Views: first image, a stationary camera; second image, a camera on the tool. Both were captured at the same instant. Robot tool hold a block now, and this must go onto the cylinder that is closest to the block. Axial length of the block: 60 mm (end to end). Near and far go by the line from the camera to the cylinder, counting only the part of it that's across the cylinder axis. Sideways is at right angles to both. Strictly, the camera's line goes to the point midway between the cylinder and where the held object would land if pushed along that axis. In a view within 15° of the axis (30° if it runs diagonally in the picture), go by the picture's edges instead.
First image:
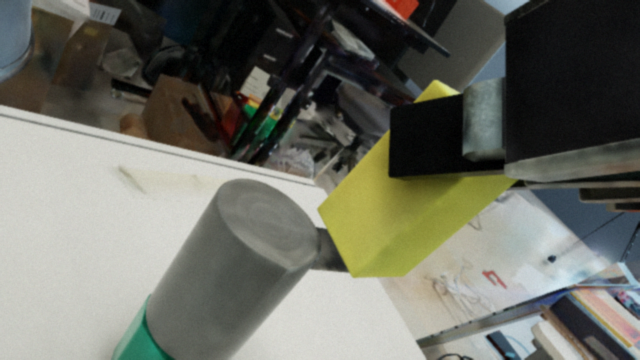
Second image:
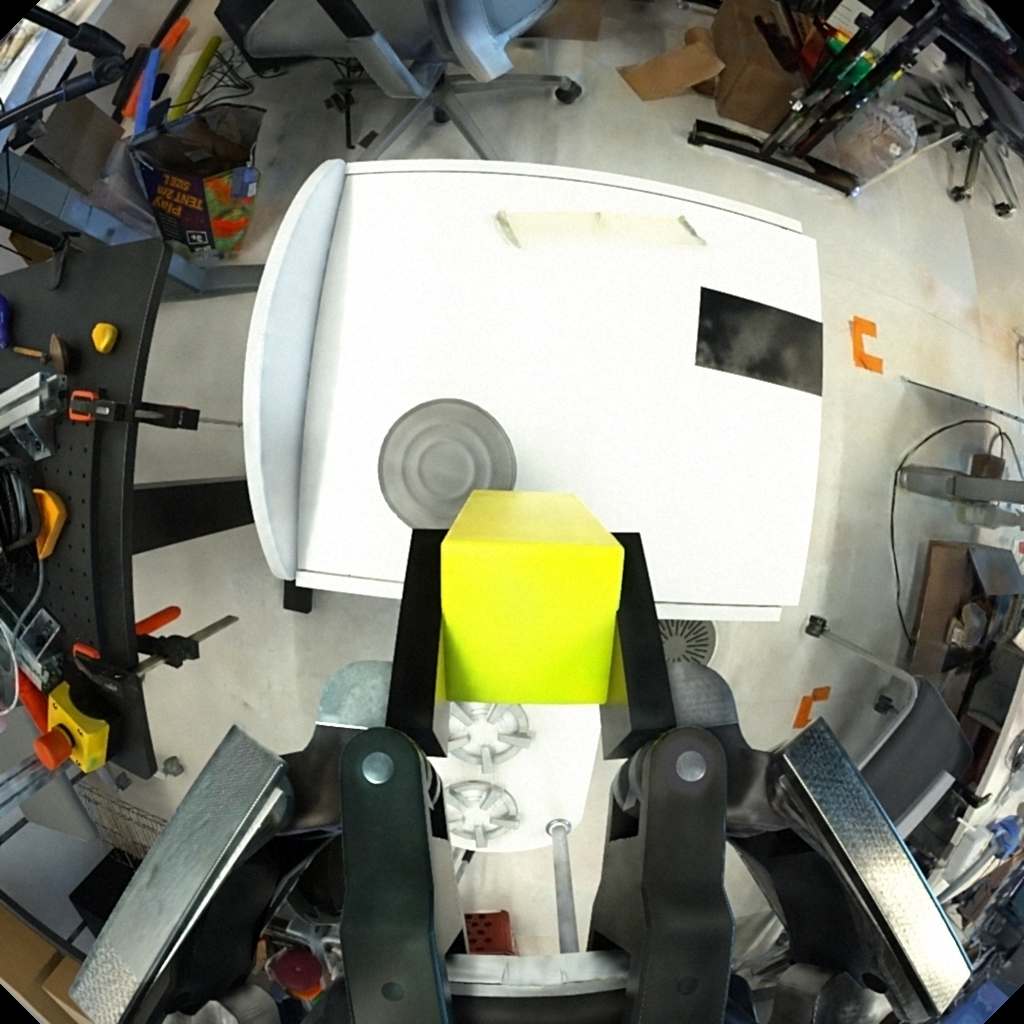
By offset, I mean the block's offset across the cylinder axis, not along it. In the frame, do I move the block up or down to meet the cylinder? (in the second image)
up
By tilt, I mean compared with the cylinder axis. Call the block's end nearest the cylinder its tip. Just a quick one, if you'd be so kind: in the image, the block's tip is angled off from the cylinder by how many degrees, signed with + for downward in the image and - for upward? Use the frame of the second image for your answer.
-4.5°
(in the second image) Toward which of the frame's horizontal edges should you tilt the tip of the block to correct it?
Toward the bottom edge
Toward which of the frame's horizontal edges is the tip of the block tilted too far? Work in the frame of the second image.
Toward the top edge
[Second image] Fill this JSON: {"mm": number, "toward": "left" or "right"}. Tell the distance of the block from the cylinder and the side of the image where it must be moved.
{"mm": 24, "toward": "left"}
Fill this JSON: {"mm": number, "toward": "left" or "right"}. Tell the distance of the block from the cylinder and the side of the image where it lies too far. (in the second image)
{"mm": 24, "toward": "right"}
